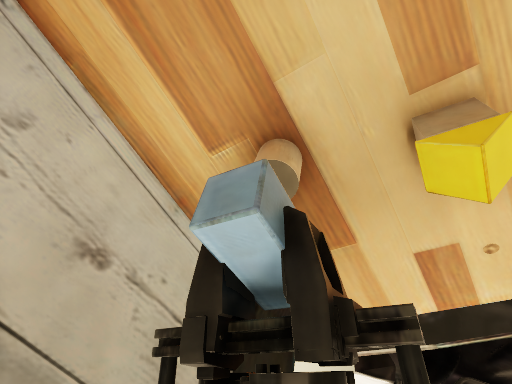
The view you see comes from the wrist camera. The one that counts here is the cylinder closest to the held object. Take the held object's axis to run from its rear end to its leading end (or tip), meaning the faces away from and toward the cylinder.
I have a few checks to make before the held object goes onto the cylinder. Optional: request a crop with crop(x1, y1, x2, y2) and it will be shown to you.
crop(180, 130, 350, 300)
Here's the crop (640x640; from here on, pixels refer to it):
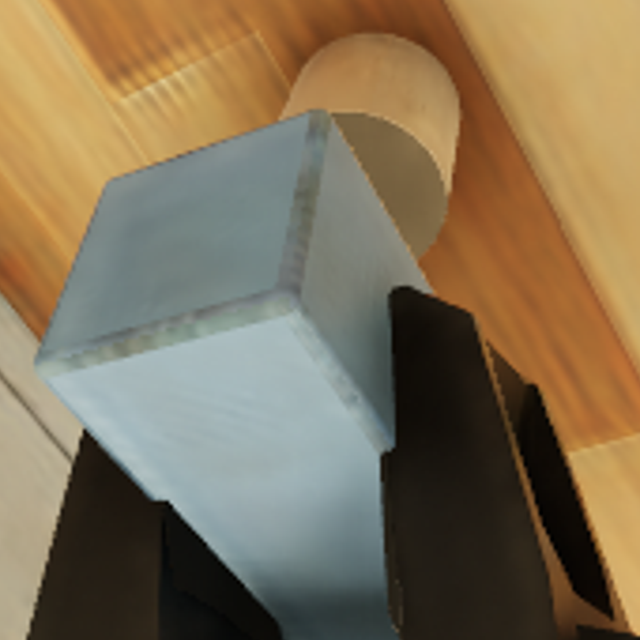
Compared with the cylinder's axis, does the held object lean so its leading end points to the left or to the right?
Left
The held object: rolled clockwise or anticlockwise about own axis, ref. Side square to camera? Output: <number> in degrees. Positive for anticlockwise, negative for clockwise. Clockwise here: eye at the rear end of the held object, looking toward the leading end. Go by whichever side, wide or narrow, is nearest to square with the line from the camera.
32
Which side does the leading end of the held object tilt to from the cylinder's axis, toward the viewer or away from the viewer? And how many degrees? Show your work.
If it were straight, the held object would be seen about 38° from end-on
It's seen about 47° from end-on
Its rear end leans 47 - 38 = 9° away from the viewer, so its leading end points toward the viewer
Final answer: 9 degrees toward
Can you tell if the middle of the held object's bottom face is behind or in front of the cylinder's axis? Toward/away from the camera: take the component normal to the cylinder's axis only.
In front
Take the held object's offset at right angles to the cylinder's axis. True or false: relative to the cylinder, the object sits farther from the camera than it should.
False
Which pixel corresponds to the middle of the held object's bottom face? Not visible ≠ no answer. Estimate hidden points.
(333, 325)
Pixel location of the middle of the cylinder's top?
(350, 198)
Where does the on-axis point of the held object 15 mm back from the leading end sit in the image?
(318, 423)
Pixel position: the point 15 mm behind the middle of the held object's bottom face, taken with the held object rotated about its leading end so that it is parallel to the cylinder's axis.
(312, 407)
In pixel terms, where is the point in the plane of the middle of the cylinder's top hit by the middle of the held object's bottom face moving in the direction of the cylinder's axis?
(369, 188)
